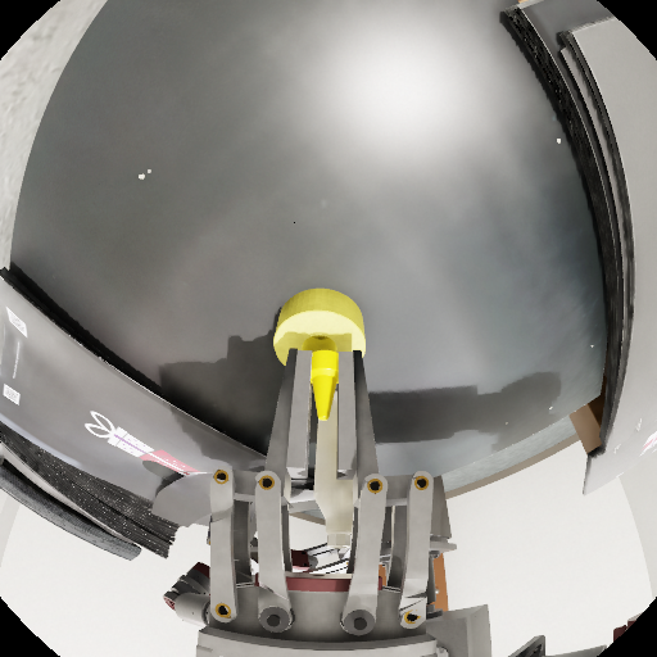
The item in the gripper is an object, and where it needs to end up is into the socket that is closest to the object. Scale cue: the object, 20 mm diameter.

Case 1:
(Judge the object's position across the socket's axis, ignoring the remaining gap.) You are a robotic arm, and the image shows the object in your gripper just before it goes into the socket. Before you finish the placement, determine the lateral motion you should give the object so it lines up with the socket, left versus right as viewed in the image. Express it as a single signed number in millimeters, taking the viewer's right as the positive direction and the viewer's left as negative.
-3.7 mm

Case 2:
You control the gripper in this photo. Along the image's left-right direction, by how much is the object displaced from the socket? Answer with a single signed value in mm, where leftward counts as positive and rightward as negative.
-3.7 mm

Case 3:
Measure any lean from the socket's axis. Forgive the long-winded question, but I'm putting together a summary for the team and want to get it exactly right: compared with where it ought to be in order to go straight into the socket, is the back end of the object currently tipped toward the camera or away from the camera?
Away

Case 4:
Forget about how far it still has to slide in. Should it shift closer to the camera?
No
